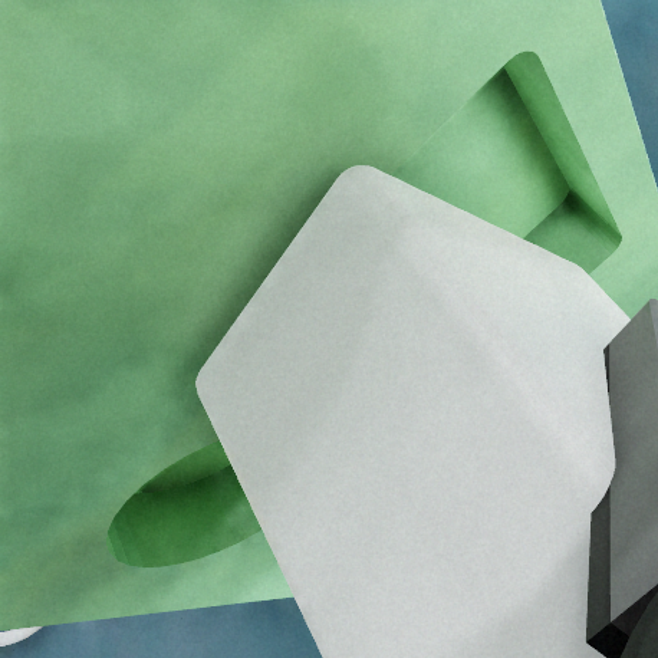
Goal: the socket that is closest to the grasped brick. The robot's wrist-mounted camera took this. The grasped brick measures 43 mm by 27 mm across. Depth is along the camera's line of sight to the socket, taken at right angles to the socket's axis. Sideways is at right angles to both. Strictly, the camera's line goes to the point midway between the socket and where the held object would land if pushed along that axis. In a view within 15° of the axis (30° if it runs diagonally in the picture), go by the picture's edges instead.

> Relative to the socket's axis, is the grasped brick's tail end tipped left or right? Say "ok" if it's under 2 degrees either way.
ok

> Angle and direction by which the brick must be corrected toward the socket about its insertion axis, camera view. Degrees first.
14° clockwise

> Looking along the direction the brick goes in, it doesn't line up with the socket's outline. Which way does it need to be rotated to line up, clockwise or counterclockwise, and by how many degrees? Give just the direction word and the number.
clockwise 14

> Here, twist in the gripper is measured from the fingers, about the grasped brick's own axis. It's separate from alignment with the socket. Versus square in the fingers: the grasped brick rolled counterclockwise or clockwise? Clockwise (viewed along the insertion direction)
clockwise

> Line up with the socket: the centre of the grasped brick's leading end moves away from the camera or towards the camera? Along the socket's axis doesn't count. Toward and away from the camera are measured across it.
away
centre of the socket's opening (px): (498, 250)
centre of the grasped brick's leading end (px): (414, 311)
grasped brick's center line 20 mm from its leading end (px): (517, 451)
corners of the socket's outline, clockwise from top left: (299, 263), (530, 39), (625, 242), (479, 371)
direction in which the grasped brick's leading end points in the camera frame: [-0.53, -0.71, 0.46]
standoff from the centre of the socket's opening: 2.6 mm
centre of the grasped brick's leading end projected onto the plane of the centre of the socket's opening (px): (402, 295)
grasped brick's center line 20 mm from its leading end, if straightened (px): (519, 450)
